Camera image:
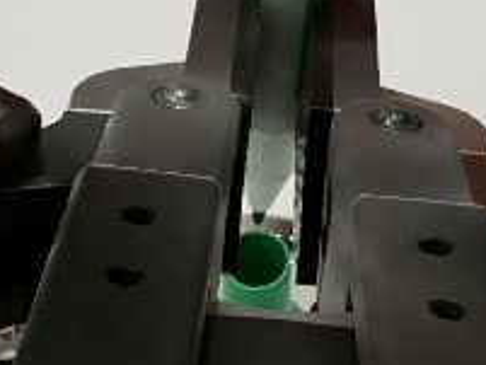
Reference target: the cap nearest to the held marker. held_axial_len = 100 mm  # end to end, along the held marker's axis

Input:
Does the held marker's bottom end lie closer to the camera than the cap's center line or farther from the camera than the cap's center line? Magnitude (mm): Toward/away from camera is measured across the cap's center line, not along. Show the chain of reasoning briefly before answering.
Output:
Leading end at (257, 227), cap at (255, 259)
Gap along the axis ≈ 13.7 mm
Pushed straight in, it lands at (257, 273)
Its miss has a component of 13.7 px closer to the camera
Scale that way ≈ 5.88 px/mm
Offset = 13.7 / 5.88 = 2.3 mm
So: 2.3 mm closer
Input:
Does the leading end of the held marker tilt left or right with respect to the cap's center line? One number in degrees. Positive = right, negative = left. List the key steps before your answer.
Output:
Leading end at (257, 227)
30 mm back along its center line: (275, 78)
If it were straight, that would be at (256, 106)
The difference has a component of 19.9 px right
At about 7.91 px/mm, that's 19.9 / 7.91 = 2.5 mm
Its top leans asin(2.5 / 30) = 5° that way, so its leading end points left
So: -5
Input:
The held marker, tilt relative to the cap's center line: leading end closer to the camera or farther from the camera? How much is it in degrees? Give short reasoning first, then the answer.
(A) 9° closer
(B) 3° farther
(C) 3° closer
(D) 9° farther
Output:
If it were straight, the held marker would be seen about 30° from end-on
It's seen about 39° from end-on
Its top leans 39 - 30 = 9° farther from the camera, so its leading end points closer to the camera
So: A
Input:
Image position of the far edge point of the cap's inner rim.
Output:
(255, 232)
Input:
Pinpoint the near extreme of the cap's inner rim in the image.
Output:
(256, 287)
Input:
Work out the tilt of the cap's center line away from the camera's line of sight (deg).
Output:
29
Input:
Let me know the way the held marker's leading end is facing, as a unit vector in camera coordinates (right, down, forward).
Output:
[-0.07, 0.67, 0.74]
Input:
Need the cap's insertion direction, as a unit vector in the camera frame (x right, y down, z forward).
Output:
[0.01, 0.55, 0.84]
